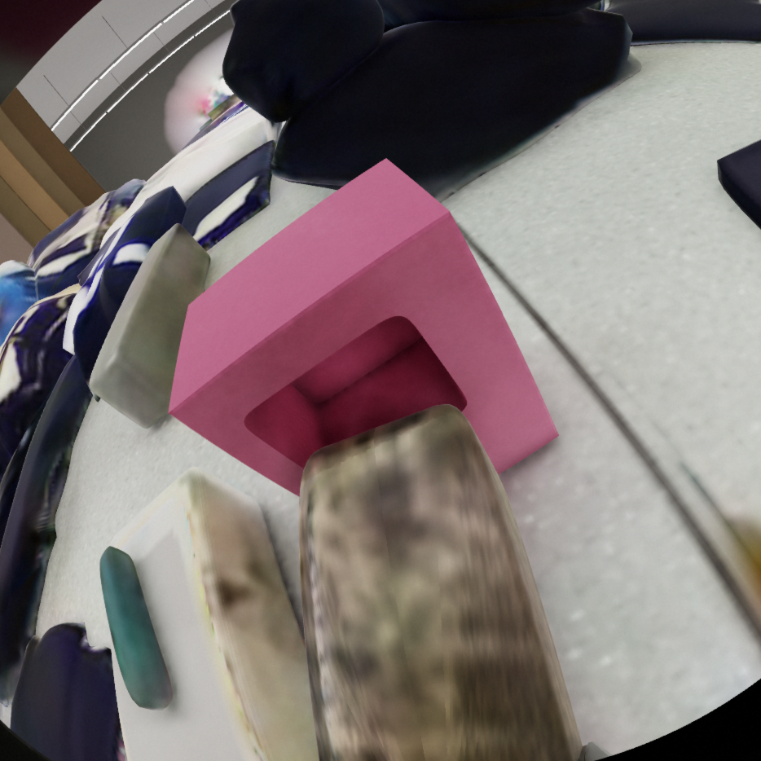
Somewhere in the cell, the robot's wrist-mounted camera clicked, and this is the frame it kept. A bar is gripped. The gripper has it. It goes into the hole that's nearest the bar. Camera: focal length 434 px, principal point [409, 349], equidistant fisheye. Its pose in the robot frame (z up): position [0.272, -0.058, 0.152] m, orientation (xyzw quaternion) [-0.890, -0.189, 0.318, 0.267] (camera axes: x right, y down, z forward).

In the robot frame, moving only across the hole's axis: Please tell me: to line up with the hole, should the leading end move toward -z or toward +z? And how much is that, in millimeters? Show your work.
Move to the right ≈ -7.0 mm, along [0.55, 0.77, -0.33]
Move further from the camera ≈ -17.1 mm, along [-0.19, -0.27, -0.95]
z: -7.0 × -0.33 + -17.1 × -0.95 = 18.6 mm
Final answer: +z, 18.6 mm
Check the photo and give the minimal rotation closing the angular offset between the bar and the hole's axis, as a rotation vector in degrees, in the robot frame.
[-1, -1, 10]
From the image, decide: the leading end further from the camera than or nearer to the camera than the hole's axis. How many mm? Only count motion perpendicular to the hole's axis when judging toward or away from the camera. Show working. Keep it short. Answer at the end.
Leading end at [401, 451], hole at [362, 414]
Gap along the axis ≈ 3.8 mm
Pushed straight in, it lands at [397, 442]
Its miss has a component of 37.9 px further from the camera
Scale that way ≈ 2.21 px/mm
Offset = 37.9 / 2.21 = 17.1 mm
Final answer: Further, 17.1 mm
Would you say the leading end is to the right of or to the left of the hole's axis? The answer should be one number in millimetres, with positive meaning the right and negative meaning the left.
7.0
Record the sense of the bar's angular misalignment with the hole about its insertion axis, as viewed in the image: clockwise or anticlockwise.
clockwise
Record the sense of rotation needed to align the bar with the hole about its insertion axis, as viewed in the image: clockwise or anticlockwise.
anticlockwise
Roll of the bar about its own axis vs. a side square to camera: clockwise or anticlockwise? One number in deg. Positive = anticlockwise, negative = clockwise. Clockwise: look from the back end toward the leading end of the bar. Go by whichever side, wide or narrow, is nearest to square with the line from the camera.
18
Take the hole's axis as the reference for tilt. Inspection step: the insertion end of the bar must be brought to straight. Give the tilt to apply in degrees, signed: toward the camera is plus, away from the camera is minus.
-5°
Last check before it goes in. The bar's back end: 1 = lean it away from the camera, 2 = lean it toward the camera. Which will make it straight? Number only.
2
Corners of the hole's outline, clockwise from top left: [235, 421], [401, 307], [472, 405], [335, 489]
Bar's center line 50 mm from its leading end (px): [432, 615]
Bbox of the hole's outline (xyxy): [235, 307, 472, 489]
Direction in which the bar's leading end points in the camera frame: [-0.16, -0.69, 0.70]
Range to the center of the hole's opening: 12.1 cm
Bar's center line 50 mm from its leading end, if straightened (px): [462, 603]
